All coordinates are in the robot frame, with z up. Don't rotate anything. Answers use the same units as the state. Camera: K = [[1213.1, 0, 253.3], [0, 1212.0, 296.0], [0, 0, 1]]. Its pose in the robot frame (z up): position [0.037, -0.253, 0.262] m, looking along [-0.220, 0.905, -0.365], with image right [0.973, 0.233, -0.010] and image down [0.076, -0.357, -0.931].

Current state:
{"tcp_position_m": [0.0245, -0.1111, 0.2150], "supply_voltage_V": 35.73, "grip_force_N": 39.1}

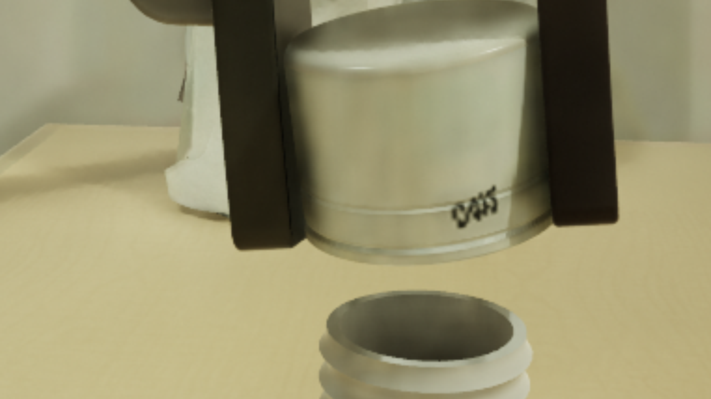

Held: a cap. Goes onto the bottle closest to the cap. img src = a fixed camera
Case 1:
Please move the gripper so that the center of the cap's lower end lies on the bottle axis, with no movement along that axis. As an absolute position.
[0.0247, -0.1144, 0.2150]
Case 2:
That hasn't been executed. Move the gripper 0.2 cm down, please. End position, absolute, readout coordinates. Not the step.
[0.0245, -0.1111, 0.2130]
